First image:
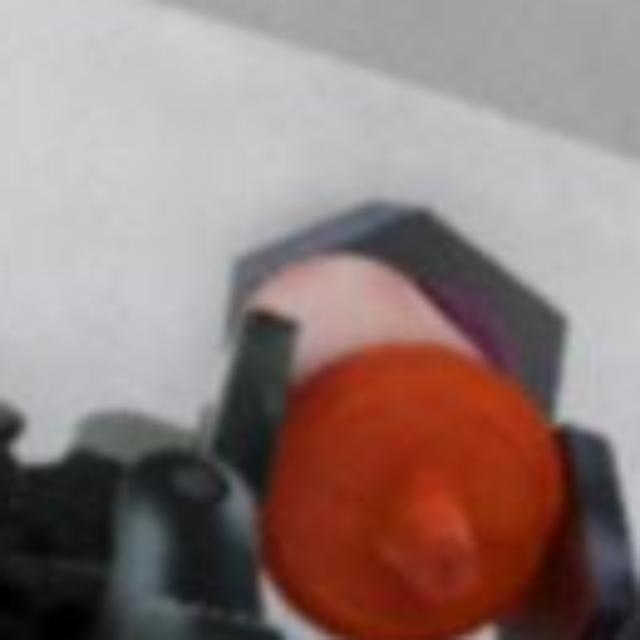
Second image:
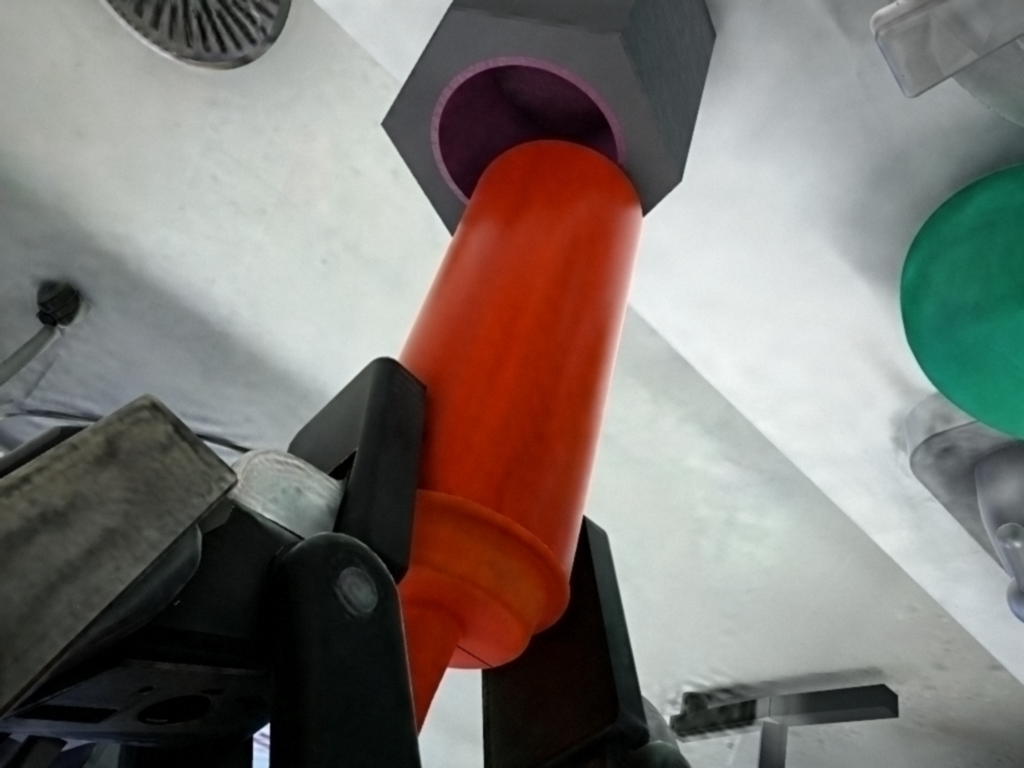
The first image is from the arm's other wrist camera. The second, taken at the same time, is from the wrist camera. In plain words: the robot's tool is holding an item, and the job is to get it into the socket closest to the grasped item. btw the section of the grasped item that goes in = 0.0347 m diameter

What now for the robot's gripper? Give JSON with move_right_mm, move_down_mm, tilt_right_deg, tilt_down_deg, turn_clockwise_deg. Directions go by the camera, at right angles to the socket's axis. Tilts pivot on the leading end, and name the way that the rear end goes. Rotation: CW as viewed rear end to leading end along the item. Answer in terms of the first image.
{"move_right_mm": 11.5, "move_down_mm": 6.2, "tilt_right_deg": 1, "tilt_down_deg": -4, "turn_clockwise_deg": 0}
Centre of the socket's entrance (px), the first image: (401,393)
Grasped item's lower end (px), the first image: (335,360)
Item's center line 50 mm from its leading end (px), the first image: (370,430)
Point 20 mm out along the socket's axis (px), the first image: (422,411)
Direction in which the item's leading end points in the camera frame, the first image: [-0.11, -0.12, 0.99]
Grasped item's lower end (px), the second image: (557,215)
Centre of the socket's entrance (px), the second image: (526,153)
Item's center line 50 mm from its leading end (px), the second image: (500,390)
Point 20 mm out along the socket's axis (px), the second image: (498,213)
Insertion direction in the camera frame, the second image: [0.27, -0.73, 0.63]
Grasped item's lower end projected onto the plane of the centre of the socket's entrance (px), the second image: (562,203)
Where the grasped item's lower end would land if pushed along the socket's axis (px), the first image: (332,357)
